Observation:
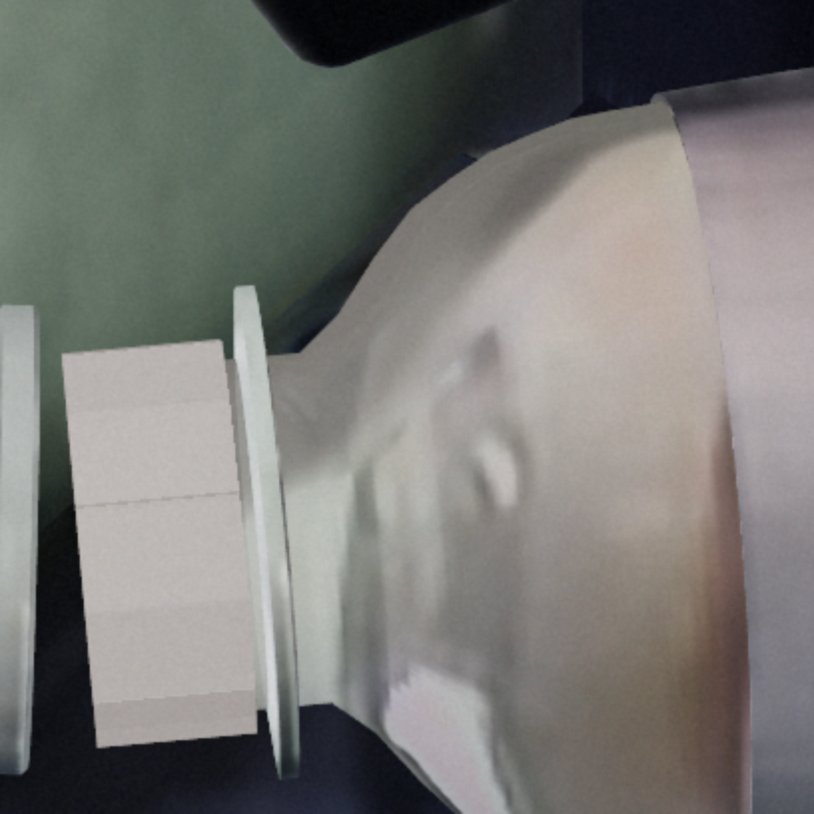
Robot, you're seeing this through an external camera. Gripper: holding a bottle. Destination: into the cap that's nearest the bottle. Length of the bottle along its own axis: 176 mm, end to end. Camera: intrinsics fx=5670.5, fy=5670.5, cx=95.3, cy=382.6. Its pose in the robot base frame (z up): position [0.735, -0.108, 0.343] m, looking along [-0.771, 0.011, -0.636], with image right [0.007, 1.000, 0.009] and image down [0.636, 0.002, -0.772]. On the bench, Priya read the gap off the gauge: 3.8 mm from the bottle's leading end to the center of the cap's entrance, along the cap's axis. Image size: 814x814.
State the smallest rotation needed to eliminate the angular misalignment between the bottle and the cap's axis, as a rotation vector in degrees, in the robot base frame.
[-6, 0, -3]
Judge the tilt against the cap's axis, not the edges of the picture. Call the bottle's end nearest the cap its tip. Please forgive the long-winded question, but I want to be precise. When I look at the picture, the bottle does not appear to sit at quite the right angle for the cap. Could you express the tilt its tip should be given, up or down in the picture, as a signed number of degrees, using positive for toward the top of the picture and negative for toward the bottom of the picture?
+6.5°
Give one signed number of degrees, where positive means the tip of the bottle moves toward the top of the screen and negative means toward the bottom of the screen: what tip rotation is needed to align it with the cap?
6.5
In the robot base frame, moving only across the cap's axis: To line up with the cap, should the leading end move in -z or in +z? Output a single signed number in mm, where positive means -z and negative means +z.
0.5
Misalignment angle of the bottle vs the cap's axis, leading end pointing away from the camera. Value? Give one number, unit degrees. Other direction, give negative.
1.6
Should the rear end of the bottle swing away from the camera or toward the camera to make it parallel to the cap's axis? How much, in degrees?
Away, 1.6 degrees
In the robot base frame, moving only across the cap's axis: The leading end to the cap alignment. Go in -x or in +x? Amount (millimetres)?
-x, 1.7 mm
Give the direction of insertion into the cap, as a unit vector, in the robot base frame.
[0.00, -1.00, 0.03]
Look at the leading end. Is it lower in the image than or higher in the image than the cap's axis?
Lower
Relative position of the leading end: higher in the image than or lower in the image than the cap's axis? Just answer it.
Lower
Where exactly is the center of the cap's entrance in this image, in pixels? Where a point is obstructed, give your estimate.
(32, 538)
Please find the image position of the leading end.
(79, 549)
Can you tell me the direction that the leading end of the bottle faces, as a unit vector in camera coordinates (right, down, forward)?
[-1.00, 0.09, 0.00]
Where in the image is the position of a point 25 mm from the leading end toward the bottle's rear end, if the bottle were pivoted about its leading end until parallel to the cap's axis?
(381, 555)
